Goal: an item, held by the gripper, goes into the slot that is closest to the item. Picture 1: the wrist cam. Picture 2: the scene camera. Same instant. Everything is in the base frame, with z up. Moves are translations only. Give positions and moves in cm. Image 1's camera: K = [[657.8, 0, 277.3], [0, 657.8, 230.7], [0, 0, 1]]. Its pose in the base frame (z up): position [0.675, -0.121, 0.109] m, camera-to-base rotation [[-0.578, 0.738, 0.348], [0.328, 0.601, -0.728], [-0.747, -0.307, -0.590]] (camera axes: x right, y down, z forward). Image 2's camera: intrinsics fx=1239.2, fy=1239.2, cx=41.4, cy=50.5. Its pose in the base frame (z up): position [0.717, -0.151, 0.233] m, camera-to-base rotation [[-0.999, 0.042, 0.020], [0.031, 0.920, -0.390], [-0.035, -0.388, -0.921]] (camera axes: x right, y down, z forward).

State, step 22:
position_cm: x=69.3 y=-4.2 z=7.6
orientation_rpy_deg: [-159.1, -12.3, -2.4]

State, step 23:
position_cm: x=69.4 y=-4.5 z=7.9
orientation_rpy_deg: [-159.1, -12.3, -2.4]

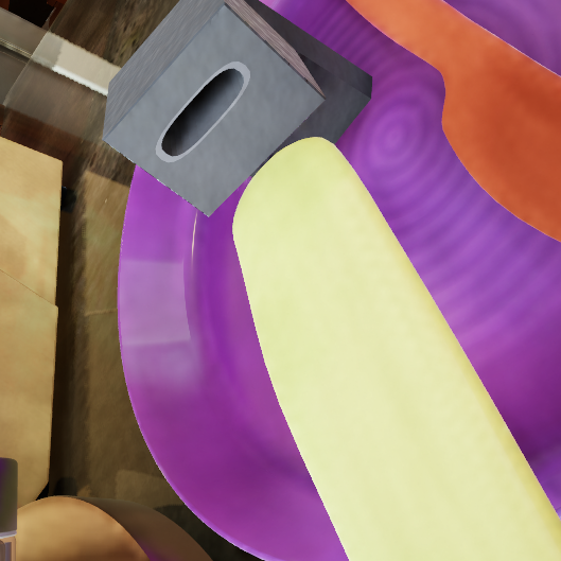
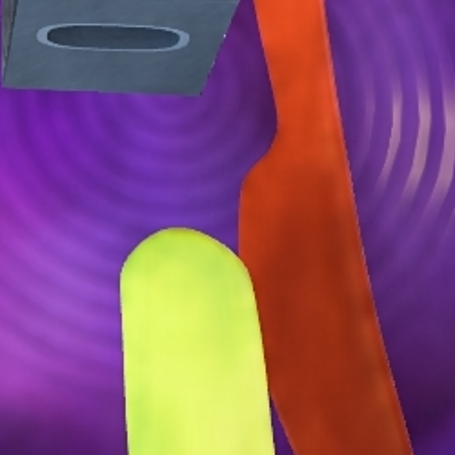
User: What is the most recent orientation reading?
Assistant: [-159.1, -12.3, -2.4]

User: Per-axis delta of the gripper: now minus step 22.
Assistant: x=0.1 y=-0.3 z=0.3

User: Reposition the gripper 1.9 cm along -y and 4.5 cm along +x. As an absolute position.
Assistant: x=73.9 y=-6.4 z=7.9

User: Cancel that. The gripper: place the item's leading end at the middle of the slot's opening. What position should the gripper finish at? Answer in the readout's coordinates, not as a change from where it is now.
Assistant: x=70.1 y=-7.7 z=7.7
